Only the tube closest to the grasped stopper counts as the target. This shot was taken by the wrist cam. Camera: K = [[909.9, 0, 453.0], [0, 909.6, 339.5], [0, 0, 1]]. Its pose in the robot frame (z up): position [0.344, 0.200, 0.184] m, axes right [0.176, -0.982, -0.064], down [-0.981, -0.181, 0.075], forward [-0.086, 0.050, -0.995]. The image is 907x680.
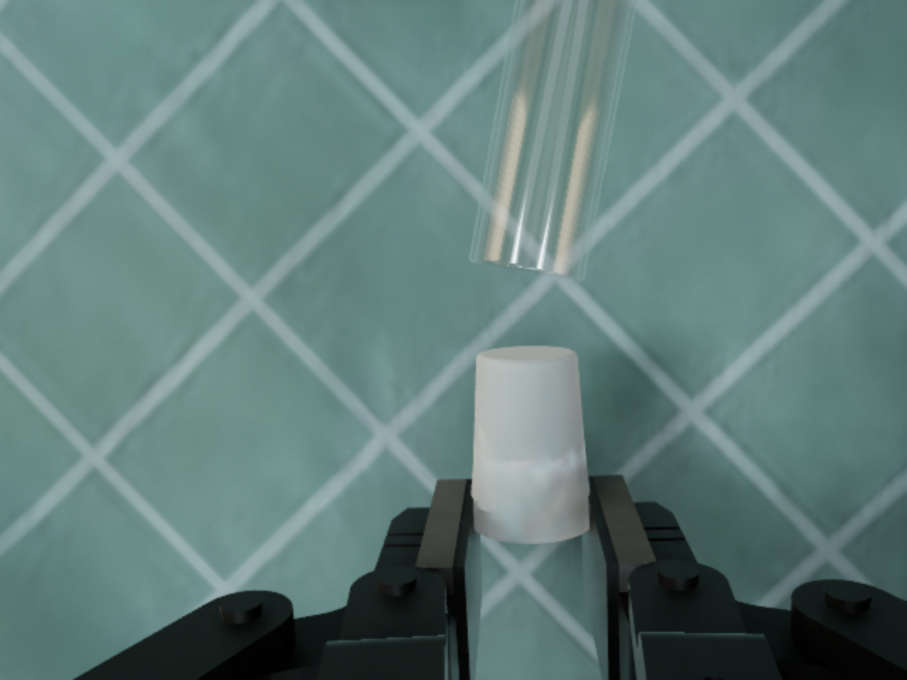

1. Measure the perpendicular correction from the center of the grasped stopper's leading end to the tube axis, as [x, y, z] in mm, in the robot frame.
[0.0, 2.3, -12.5]

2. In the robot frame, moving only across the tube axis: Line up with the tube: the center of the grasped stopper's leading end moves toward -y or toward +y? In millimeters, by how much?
+y, 2.3 mm

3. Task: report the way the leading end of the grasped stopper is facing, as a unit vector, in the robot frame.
[0.98, 0.21, 0.06]

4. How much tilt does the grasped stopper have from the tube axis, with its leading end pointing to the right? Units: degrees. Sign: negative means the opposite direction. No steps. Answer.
-12

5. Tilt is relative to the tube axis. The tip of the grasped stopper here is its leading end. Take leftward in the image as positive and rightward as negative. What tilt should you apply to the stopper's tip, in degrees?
-12°

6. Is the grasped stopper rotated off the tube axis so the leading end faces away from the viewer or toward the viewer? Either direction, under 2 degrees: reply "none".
Toward

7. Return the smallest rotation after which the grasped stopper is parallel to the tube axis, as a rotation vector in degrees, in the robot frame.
[0, 3, -12]
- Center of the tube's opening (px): [525, 270]
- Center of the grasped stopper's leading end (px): [526, 352]
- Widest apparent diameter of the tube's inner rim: 107 px
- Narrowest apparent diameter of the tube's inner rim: 2 px
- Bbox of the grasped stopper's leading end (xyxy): [475, 345, 577, 360]
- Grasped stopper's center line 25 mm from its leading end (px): [530, 505]
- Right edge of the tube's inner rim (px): [578, 280]
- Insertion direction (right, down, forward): [0.18, -0.98, -0.09]
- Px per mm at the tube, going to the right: 5.9

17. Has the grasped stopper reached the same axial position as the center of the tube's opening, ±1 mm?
No
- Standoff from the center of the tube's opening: 12.7 mm
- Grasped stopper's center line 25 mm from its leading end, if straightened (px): [497, 505]
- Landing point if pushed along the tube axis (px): [541, 273]
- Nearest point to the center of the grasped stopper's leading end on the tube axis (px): [512, 343]
